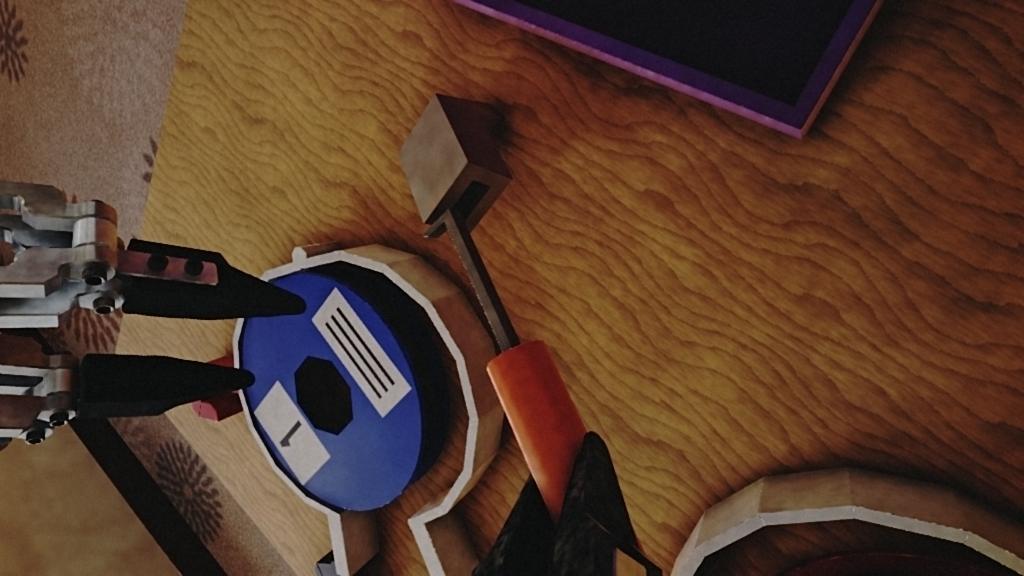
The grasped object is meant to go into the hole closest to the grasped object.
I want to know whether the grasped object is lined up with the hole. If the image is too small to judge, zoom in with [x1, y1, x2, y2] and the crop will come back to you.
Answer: [320, 150, 590, 420]
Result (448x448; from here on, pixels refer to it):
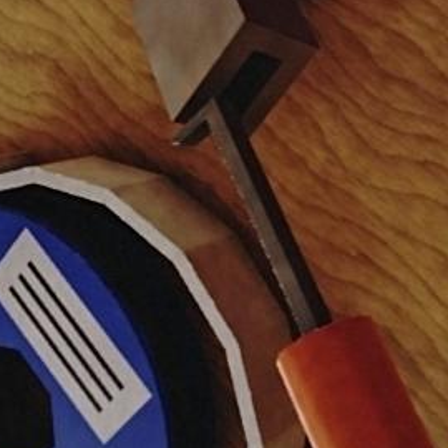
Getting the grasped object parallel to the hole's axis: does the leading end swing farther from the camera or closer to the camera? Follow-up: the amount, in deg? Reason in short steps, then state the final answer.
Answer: Leading end at [199, 119]
50 mm back along its center line: [302, 352]
If it were straight, that would be at [282, 330]
The difference has a component of 36.4 px farther from the camera
At about 2.82 px/mm, that's 36.4 / 2.82 = 12.9 mm
Its back end leans asin(12.9 / 50) = 15° that way, so its leading end points closer to the camera
Answer: 15° farther
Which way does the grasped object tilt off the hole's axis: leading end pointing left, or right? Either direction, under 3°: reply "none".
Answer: none
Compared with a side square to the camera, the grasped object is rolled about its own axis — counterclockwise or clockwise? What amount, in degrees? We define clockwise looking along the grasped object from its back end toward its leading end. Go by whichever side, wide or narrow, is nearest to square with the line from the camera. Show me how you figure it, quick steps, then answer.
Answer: Across its leading end, its midline runs from [176, 139] to [222, 97]
Square to the camera, that would run from [165, 133] to [232, 104]
So it's rolled about 36° counterclockwise
Answer: 36° counterclockwise
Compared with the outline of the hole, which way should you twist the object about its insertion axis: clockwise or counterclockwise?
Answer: Twist it counterclockwise.
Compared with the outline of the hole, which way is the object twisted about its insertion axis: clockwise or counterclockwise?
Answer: It's twisted clockwise.
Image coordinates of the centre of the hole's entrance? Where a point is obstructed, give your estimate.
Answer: [246, 86]
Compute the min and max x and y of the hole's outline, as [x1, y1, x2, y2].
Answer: [209, 49, 283, 119]
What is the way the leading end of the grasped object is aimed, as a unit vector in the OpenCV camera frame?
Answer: [-0.41, -0.85, 0.33]
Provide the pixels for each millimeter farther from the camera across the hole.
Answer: 3.6
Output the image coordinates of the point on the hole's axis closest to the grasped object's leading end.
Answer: [254, 104]
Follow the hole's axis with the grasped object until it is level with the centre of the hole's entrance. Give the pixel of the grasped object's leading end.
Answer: [191, 100]
